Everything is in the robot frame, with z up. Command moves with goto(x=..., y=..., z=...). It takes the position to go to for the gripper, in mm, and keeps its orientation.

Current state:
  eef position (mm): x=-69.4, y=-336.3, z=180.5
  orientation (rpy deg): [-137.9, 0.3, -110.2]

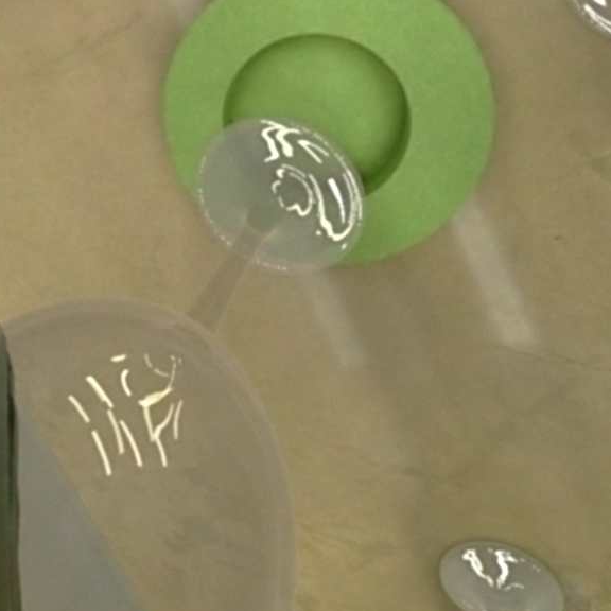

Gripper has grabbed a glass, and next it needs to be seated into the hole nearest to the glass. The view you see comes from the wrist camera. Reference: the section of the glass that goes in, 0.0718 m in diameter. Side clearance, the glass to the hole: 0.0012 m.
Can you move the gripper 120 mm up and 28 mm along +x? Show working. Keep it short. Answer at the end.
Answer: Now at x=-69.4, y=-336.3, z=180.5
Move by x=28.0, y=0.0, z=120.0
x: -69.4 + 28.0 = -41.4
y: -336.3 + 0.0 = -336.3
z: 180.5 + 120.0 = 300.5
Final answer: goto(x=-41.4, y=-336.3, z=300.5)
